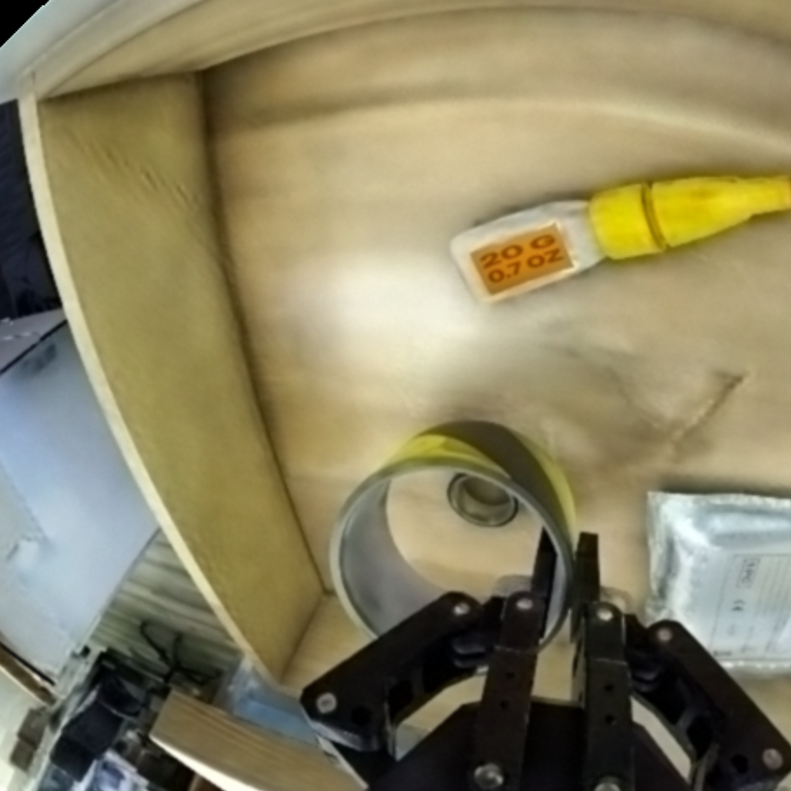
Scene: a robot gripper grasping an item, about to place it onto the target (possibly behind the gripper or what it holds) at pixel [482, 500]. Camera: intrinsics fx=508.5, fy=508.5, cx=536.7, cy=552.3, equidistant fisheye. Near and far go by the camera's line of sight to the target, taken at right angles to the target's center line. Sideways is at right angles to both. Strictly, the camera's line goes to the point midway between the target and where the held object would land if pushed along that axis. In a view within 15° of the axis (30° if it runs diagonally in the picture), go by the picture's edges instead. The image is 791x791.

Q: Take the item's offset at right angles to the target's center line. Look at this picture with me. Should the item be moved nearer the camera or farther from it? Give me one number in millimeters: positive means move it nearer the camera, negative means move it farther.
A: -7 mm
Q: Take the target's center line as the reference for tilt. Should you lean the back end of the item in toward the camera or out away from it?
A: away
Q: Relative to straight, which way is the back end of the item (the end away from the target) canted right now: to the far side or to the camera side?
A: Camera side
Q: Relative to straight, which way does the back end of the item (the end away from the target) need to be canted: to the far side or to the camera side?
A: Far side
